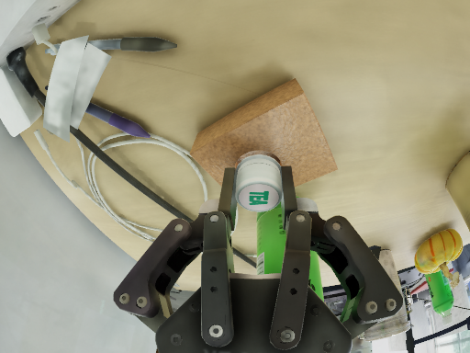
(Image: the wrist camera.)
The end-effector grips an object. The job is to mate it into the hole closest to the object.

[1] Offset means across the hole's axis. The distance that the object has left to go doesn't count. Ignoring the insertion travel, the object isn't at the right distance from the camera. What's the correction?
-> Move it farther from the camera.
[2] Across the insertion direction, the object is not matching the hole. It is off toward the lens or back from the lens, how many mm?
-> Toward the lens, 11 mm.
